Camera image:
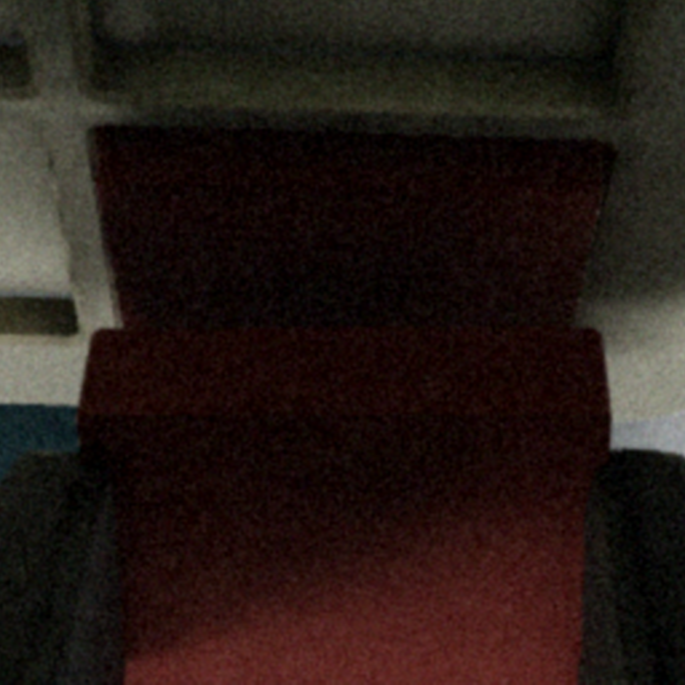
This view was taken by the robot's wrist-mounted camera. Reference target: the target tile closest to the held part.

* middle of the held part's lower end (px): (350, 497)
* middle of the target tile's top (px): (347, 298)
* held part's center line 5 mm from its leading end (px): (348, 584)
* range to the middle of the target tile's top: 10.9 cm
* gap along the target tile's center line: 9 mm
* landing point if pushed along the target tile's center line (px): (354, 326)
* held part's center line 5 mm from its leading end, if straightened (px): (348, 600)
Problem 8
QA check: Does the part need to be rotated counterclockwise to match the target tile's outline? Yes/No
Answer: No
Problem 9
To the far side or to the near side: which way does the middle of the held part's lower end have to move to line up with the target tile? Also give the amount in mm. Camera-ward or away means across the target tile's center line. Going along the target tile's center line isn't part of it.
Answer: near side, 4 mm
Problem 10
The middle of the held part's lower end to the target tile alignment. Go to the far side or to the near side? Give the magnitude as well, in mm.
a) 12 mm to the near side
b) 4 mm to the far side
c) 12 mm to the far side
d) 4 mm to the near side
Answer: d
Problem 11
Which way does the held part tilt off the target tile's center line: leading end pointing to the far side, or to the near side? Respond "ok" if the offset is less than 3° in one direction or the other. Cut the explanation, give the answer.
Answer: far side
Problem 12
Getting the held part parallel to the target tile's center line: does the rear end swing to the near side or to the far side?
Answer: far side
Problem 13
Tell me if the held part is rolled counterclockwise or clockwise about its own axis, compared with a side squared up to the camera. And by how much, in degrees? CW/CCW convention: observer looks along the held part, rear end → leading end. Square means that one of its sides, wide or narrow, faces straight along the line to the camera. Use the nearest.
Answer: counterclockwise, 2°
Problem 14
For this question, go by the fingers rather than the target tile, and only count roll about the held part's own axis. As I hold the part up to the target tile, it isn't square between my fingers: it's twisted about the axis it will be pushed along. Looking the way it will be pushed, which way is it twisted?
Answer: Counterclockwise
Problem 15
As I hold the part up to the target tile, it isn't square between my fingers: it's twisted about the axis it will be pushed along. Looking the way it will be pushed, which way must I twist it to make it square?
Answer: Clockwise
